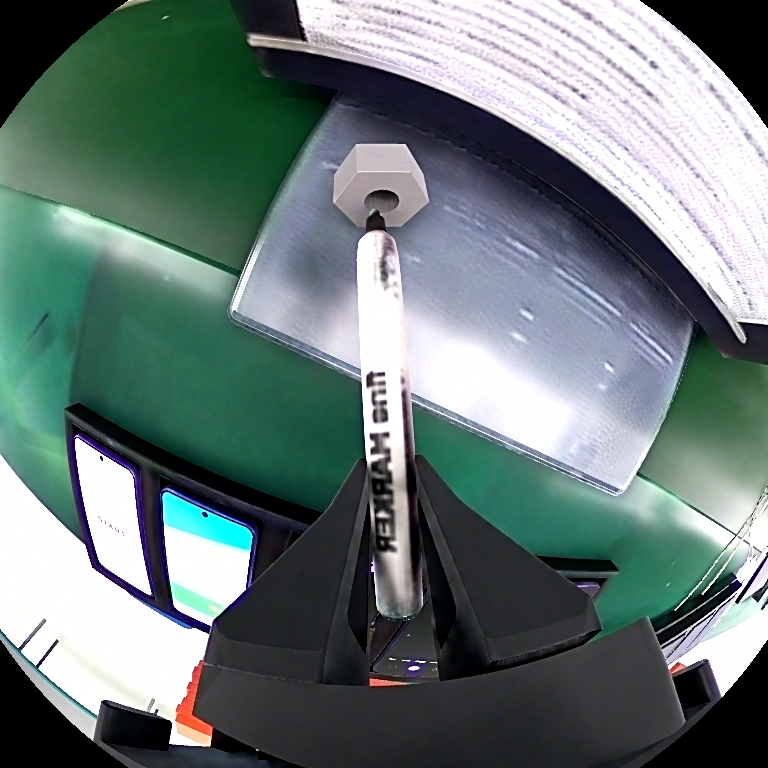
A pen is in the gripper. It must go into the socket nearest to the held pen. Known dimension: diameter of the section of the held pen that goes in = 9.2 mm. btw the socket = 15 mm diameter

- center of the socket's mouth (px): (381, 201)
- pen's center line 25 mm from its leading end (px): (377, 255)
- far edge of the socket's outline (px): (382, 213)
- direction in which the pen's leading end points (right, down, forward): [-0.06, -0.98, 0.18]
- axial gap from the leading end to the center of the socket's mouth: 3 mm
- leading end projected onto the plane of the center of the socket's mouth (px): (374, 204)
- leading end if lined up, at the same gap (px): (382, 206)
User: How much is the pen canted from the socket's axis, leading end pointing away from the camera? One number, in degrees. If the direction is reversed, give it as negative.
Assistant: -1
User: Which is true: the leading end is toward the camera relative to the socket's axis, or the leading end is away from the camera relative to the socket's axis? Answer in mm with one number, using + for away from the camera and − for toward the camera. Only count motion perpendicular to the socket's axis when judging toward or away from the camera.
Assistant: +2
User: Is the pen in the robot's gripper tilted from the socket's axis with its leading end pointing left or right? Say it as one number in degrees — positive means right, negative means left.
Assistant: 0
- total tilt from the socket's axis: 1°
